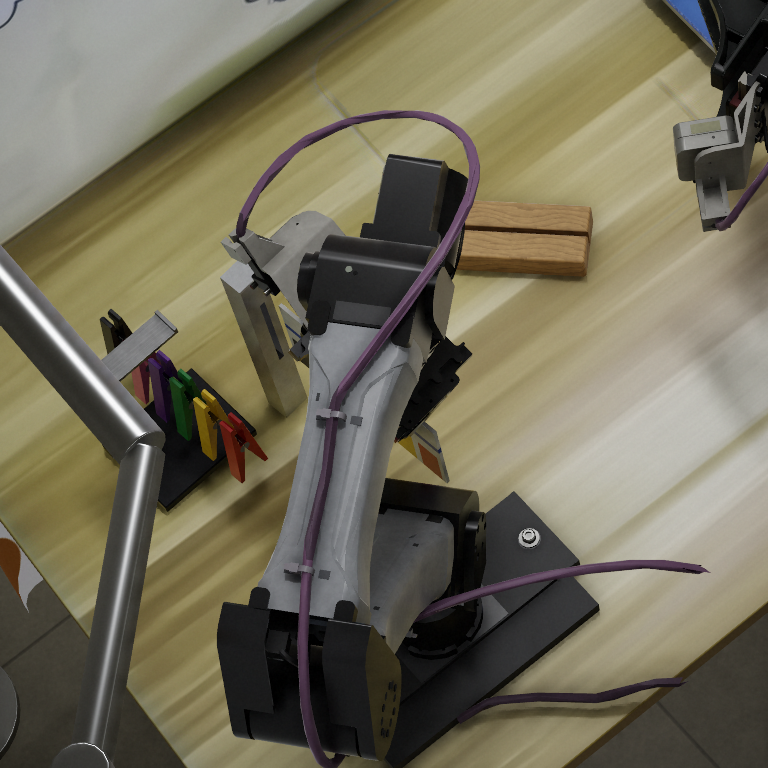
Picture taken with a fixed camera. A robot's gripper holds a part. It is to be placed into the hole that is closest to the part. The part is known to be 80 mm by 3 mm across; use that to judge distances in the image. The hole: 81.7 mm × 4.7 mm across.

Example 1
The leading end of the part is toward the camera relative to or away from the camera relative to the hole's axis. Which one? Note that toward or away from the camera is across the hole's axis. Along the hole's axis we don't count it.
Toward
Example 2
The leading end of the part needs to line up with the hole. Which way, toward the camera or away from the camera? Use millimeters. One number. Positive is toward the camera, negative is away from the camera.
-11.8
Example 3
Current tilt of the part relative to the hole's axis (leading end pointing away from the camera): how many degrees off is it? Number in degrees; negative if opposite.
-1
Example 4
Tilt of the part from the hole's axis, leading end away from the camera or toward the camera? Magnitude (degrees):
Toward, 1°
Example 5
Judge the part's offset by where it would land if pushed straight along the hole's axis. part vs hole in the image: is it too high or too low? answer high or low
high
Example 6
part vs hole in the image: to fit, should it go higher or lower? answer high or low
low
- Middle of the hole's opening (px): (272, 331)
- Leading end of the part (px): (288, 330)
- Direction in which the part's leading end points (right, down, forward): [-0.71, -0.58, 0.40]
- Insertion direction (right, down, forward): [-0.71, -0.57, 0.41]
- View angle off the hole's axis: 63°
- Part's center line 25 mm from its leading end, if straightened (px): (313, 350)
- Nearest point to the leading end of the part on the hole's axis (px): (287, 344)
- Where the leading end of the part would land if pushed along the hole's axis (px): (273, 318)
